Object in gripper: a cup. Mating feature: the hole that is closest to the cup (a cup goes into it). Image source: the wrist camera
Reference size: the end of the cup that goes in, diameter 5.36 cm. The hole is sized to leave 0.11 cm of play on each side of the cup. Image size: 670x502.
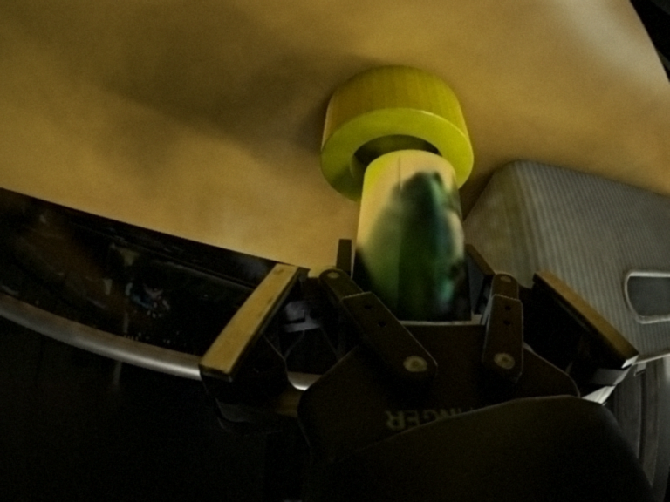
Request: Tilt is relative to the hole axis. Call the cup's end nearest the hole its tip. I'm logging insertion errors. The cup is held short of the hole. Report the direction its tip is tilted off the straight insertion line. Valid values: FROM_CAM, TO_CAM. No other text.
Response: TO_CAM
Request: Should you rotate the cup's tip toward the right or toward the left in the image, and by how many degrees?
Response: Toward the left, 2°
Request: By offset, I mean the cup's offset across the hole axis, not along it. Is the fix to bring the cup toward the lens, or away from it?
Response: Away from the lens, 2.8 mm.
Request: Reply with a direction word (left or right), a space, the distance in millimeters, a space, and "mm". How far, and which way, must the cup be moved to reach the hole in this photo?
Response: left 7.3 mm
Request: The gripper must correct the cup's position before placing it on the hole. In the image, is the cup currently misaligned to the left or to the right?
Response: To the right
